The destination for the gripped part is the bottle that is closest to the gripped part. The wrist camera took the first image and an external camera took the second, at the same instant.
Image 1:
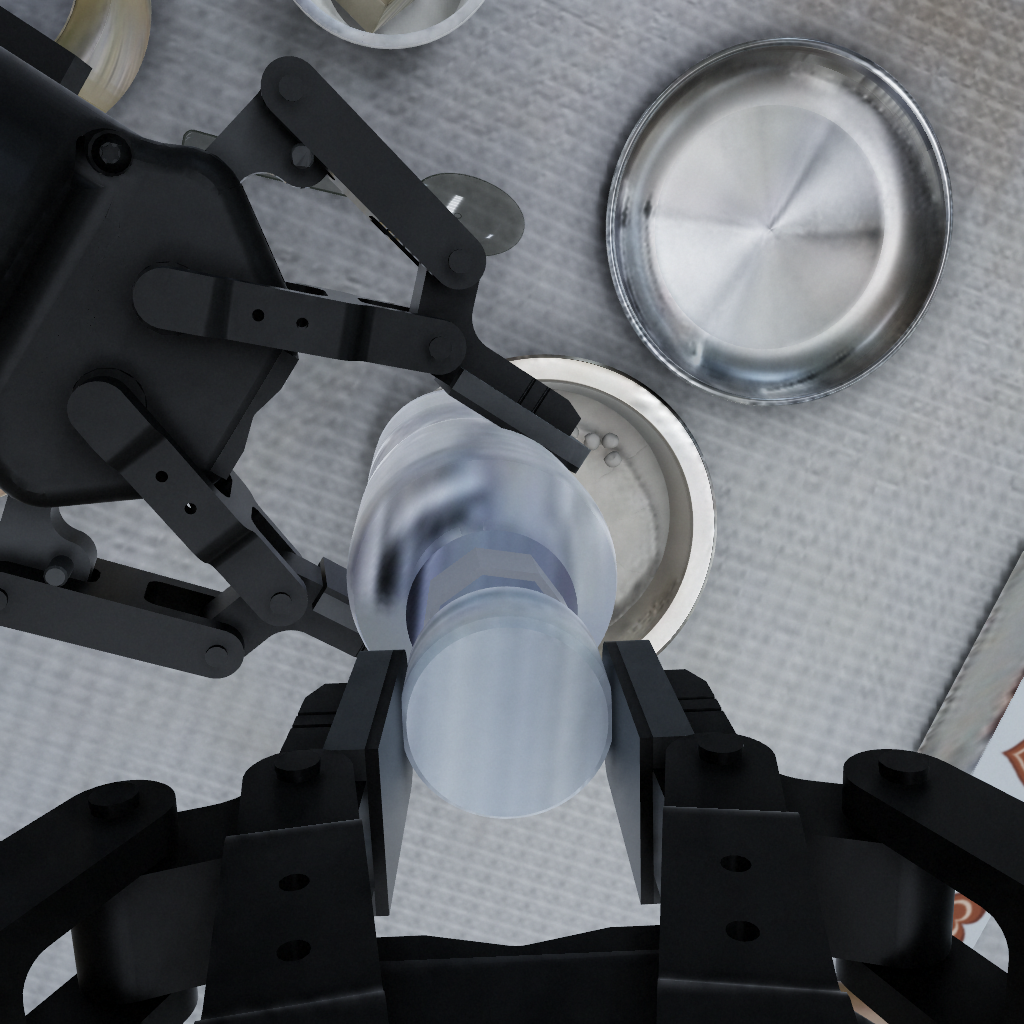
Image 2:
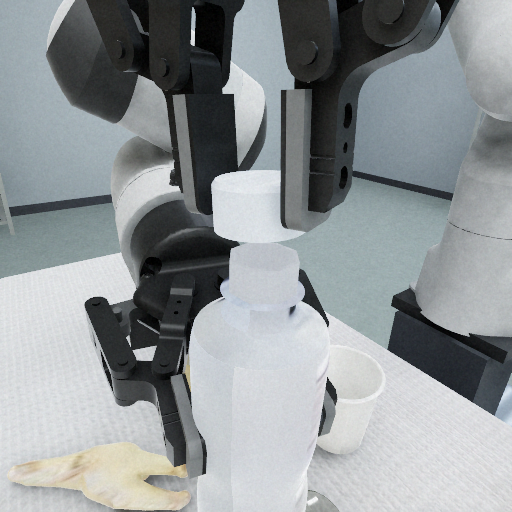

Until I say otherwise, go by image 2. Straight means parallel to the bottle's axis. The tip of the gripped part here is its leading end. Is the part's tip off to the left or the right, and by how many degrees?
The right, 3°
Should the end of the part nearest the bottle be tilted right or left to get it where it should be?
left
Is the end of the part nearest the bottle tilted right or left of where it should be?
right
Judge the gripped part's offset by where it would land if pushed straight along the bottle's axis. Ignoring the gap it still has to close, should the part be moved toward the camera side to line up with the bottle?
No
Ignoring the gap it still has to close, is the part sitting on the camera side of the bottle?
Yes
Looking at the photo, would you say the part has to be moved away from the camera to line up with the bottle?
Yes
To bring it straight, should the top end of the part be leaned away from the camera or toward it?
Lean it 2 degrees toward the camera.
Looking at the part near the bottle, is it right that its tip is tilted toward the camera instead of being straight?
Yes
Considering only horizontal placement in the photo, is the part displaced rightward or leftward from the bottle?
It's displaced leftward.
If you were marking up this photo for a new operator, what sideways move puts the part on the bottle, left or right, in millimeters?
Right, 1.7 mm
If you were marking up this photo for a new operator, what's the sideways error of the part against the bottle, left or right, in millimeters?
Left, 1.7 mm
